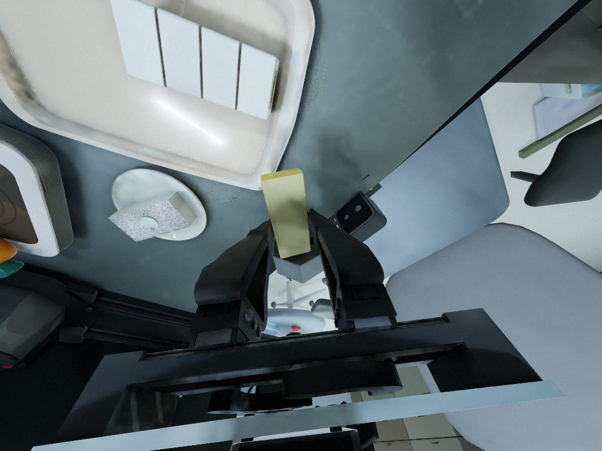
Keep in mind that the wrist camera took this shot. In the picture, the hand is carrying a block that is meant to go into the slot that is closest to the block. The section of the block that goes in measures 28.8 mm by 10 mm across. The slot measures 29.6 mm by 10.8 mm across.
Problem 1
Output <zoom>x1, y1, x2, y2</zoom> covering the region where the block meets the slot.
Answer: <zoom>230, 150, 370, 290</zoom>
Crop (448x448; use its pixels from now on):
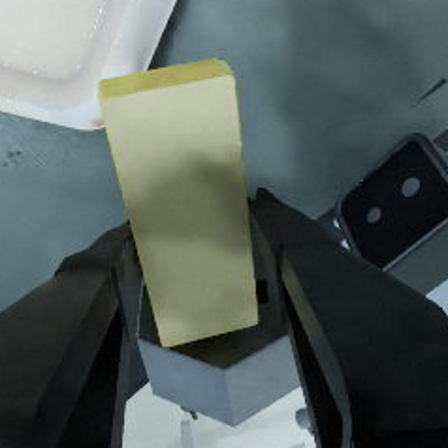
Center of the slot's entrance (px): (221, 295)
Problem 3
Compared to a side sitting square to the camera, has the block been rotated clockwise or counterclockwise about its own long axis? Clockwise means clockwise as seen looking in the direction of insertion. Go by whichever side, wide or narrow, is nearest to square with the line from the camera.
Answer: Counterclockwise
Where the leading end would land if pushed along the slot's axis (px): (209, 330)
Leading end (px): (208, 324)
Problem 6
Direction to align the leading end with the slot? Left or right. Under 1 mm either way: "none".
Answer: Right
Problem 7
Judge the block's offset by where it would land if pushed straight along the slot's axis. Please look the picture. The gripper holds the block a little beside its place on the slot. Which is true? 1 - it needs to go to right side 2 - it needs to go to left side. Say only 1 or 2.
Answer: 1
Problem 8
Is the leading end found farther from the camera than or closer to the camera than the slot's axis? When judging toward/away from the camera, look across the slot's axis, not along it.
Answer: Closer
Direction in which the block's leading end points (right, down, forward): [0.10, 0.77, 0.63]
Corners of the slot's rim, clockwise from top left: (175, 288), (266, 279), (269, 302), (174, 312)
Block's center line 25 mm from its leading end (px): (196, 261)
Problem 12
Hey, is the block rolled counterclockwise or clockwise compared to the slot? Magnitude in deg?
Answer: 12° counterclockwise
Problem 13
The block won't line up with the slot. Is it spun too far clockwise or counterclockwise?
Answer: It's spun 12° too far counterclockwise.
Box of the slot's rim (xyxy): [174, 279, 269, 312]
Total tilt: 1°
